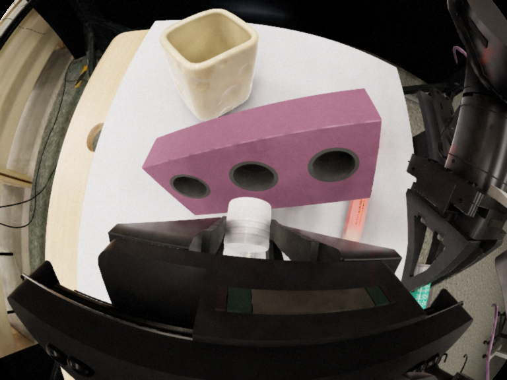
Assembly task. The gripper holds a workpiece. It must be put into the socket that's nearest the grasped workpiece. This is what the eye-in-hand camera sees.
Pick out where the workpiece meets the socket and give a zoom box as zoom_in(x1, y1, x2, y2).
zoom_in(200, 150, 360, 310)
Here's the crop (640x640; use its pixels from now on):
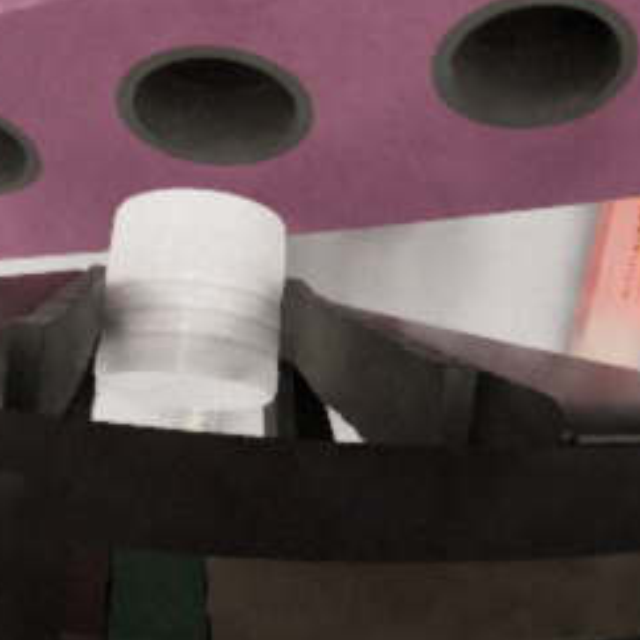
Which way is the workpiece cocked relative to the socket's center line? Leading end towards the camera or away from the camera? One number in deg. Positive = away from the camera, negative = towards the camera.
-6
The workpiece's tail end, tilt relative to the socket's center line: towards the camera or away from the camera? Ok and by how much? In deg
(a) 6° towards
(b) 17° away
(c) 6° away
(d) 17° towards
c
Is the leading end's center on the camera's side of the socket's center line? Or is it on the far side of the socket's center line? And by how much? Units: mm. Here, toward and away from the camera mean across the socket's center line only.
far side, 0.8 mm
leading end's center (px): [200, 225]
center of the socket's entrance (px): [214, 111]
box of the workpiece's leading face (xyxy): [115, 188, 285, 256]
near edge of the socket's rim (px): [220, 58]
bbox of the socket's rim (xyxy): [132, 57, 297, 157]
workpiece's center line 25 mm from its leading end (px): [183, 391]
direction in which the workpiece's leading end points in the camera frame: [0.08, -0.88, 0.46]
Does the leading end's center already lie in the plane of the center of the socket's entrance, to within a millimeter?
no
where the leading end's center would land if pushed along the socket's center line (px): [213, 114]
